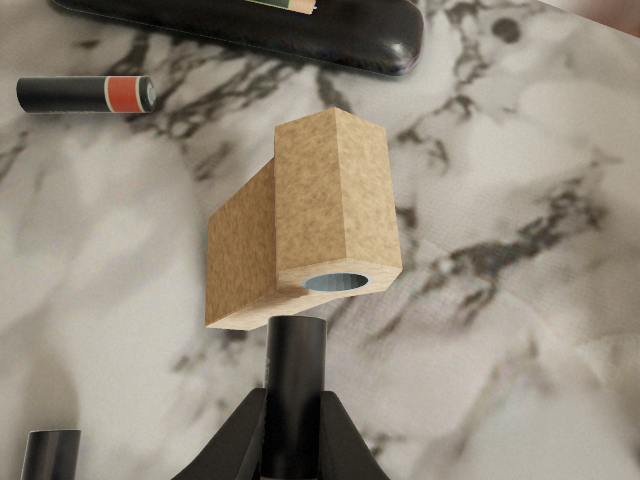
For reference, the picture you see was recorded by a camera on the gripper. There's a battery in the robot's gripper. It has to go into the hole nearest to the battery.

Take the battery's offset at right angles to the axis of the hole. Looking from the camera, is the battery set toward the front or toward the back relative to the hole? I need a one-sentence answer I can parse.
It is set toward the back.
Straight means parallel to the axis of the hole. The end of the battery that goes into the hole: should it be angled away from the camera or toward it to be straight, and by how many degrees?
Away from the camera, 5°
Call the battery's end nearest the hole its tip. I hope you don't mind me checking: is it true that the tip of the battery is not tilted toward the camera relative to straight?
No
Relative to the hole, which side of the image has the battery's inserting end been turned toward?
Right
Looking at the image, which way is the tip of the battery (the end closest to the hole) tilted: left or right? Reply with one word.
right
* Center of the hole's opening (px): (336, 282)
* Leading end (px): (297, 318)
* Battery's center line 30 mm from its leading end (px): (290, 456)
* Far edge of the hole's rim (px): (335, 291)
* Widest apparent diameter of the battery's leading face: 59 px
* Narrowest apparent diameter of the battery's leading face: 7 px
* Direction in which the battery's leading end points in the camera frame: [0.04, -0.96, 0.28]
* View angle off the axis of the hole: 74 deg
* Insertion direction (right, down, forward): [-0.05, -0.93, 0.37]
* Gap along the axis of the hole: 7.8 mm
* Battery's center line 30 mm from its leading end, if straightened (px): (302, 457)
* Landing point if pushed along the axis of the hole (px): (296, 286)
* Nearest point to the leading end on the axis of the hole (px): (338, 314)
